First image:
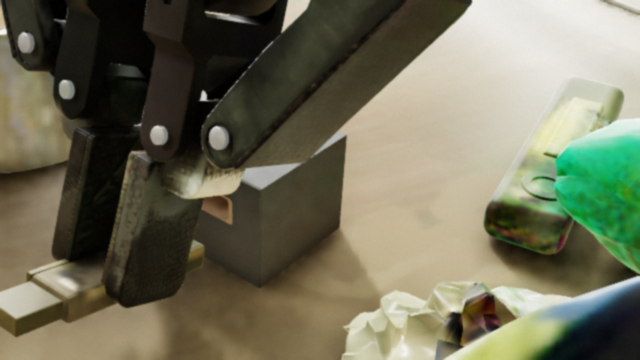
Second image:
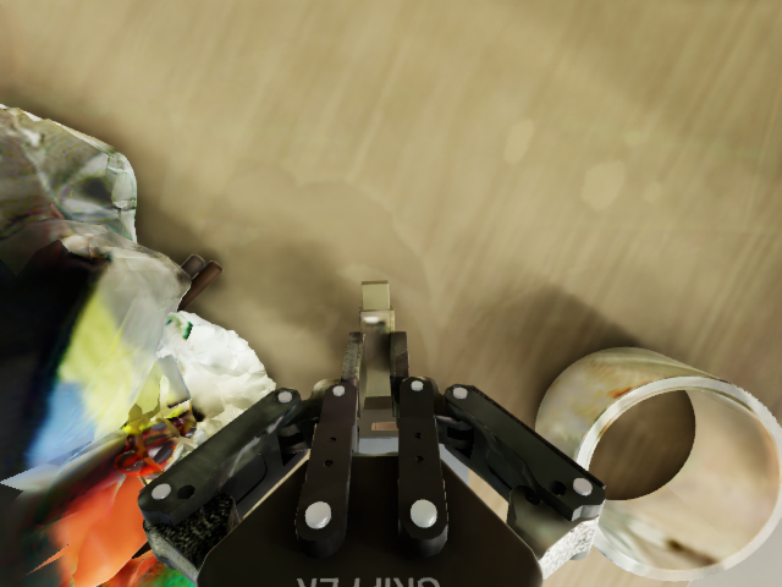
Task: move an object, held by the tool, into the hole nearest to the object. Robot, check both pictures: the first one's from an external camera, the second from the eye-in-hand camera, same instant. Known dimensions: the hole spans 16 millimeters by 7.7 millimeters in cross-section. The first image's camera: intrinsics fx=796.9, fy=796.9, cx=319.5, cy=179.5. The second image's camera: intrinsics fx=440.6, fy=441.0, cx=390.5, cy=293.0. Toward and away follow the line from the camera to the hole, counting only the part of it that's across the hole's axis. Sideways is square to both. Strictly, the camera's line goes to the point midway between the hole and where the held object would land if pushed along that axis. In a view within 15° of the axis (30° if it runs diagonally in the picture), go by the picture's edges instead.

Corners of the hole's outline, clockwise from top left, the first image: x=186, y=178, x=228, y=199, x=228, y=221, x=187, y=200
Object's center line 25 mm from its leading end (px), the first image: x=112, y=273
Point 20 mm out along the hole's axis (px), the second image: x=390, y=384
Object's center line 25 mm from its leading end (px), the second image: x=378, y=346
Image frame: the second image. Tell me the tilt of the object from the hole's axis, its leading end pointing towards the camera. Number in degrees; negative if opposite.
-13
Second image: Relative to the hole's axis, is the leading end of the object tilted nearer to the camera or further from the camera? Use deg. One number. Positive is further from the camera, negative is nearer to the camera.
13
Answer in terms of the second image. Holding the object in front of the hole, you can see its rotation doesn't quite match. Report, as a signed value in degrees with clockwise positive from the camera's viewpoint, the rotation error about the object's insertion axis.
-3 degrees
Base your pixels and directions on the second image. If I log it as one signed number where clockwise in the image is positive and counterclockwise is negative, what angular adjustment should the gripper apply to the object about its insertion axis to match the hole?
3°
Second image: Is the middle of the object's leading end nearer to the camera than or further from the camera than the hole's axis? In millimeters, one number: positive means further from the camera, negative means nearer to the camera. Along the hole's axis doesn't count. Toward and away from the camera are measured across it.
6
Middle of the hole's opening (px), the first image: x=207, y=199
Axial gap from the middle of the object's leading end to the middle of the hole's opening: 14 mm
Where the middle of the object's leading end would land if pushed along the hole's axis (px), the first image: x=221, y=221
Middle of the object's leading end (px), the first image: x=184, y=245
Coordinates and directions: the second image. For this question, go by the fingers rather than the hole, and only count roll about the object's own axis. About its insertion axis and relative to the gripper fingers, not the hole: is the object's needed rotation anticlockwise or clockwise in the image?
clockwise
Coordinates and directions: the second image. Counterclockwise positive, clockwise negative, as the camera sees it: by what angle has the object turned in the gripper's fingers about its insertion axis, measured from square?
3°
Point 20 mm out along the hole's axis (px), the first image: x=154, y=232
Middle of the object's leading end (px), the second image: x=380, y=393
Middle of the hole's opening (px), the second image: x=391, y=426
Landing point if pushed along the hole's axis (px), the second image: x=381, y=421
